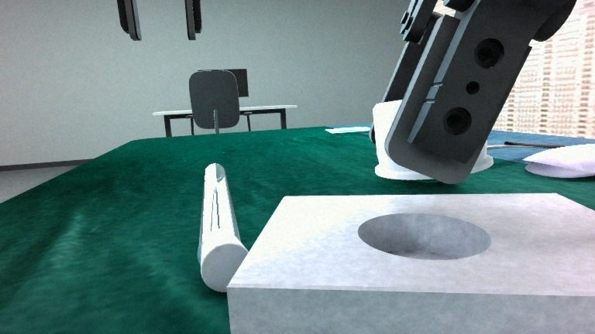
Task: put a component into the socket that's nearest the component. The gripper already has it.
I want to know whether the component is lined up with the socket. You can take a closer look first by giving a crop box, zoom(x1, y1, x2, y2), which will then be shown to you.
zoom(310, 90, 540, 320)
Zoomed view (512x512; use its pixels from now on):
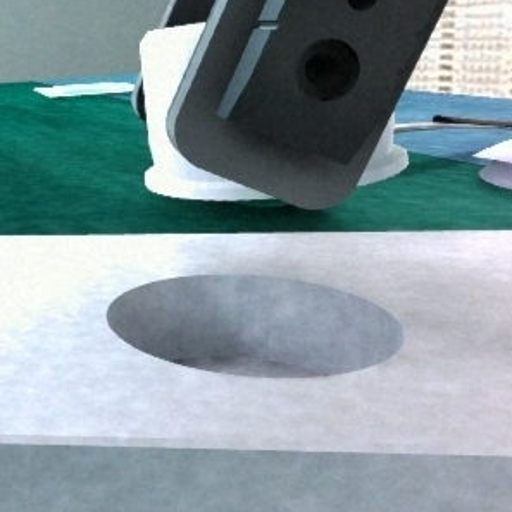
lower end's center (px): (269, 171)
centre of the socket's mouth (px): (247, 317)
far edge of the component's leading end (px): (268, 150)
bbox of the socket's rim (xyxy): [106, 274, 403, 378]
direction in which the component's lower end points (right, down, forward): [0.15, 0.98, 0.15]
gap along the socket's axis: 16.2 mm
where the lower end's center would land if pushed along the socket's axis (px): (267, 280)
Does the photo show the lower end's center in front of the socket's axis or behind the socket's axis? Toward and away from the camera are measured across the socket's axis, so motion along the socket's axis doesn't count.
behind
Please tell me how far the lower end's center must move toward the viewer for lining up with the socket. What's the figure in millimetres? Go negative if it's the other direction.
15.8
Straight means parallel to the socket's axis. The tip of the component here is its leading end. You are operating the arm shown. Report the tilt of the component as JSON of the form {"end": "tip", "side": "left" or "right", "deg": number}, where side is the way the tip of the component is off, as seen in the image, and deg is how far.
{"end": "tip", "side": "right", "deg": 6}
